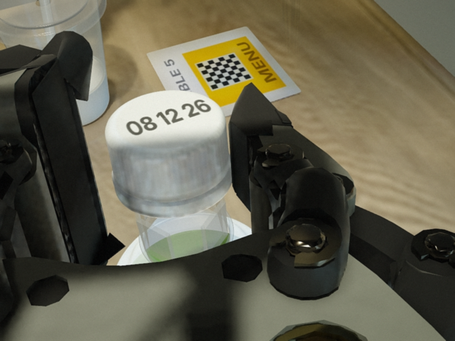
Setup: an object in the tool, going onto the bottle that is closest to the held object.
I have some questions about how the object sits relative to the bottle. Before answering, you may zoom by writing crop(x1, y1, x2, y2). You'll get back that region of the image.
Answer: crop(70, 60, 260, 250)
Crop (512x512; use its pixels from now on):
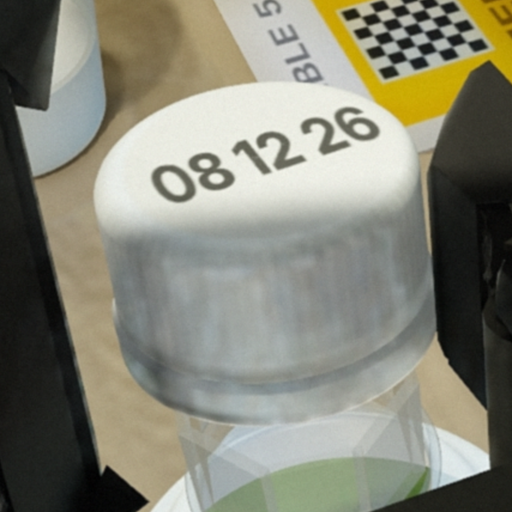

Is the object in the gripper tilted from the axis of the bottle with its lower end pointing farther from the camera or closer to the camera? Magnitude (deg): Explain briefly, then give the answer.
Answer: If it were straight, the object would be seen about 39° from end-on
It's seen about 50° from end-on
Its back end leans 50 - 39 = 11° farther from the camera, so its lower end points closer to the camera
So: 11° closer

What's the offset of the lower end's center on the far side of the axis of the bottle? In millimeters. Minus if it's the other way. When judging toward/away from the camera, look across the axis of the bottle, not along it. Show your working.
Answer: Lower end at (282, 328), bottle at (291, 368)
Gap along the axis ≈ 4.8 mm
Pushed straight on, it lands at (287, 356)
Its miss has a component of 12.6 px farther from the camera
Scale that way ≈ 7.62 px/mm
Offset = 12.6 / 7.62 = 1.7 mm
So: 1.7
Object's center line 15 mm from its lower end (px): (263, 209)
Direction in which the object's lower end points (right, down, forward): [0.06, 0.77, 0.63]
